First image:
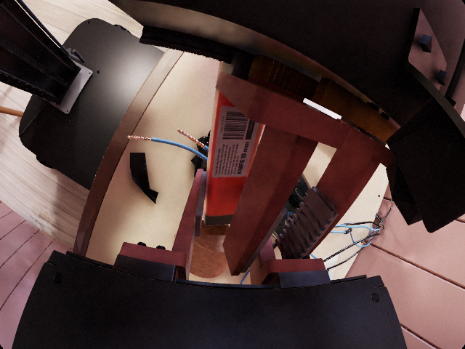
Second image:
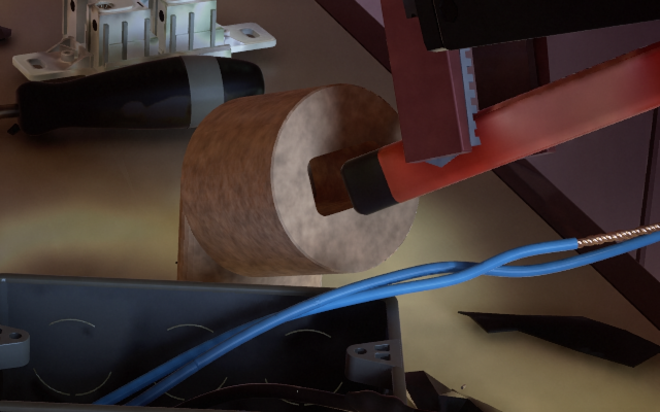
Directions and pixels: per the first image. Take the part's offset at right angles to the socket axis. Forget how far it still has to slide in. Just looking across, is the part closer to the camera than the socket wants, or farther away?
farther away
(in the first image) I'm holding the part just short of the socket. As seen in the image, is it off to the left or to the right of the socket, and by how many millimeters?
To the left, 0.8 mm
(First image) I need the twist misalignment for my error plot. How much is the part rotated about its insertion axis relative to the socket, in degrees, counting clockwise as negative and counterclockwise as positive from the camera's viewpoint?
2°
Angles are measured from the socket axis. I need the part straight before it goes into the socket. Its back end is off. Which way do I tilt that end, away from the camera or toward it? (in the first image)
Away from the camera.
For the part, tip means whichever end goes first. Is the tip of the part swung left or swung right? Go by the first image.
It's swung right.
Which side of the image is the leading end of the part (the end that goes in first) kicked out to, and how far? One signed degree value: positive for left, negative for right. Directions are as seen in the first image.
-6°
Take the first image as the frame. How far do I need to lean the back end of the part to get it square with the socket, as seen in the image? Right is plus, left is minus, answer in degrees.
6°
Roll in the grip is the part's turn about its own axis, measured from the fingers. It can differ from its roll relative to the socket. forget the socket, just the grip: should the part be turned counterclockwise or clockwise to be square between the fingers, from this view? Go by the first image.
clockwise
